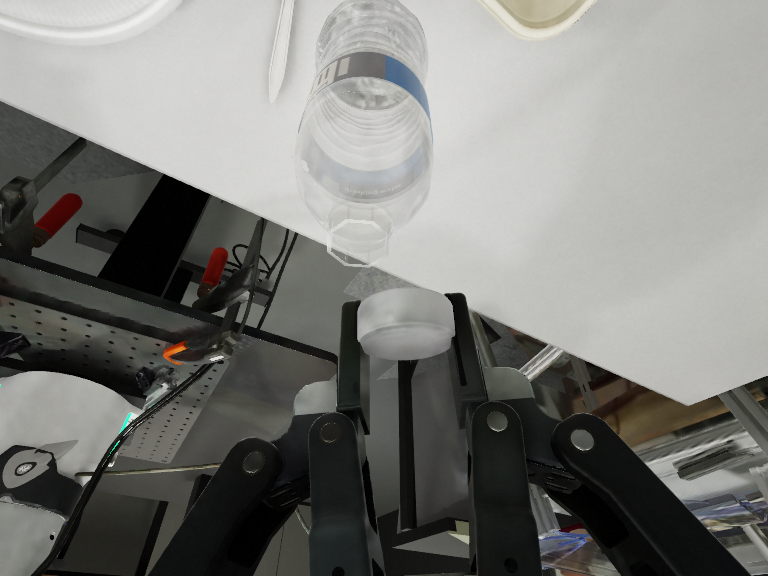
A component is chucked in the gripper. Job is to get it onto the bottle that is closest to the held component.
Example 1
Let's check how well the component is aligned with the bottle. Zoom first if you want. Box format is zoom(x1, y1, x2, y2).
zoom(290, 150, 520, 380)
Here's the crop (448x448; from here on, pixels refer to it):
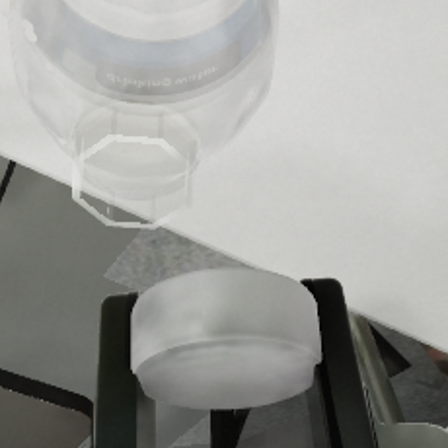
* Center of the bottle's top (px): (134, 184)
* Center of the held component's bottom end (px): (223, 309)
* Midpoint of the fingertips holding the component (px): (224, 322)
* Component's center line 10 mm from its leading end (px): (226, 367)
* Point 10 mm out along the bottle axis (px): (131, 222)
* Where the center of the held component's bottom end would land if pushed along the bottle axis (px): (219, 187)
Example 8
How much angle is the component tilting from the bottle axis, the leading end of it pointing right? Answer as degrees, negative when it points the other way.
-2
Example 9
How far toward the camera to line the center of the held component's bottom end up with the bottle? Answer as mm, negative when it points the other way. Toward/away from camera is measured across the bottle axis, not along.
0
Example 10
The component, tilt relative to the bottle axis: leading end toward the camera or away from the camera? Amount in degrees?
Toward, 12°
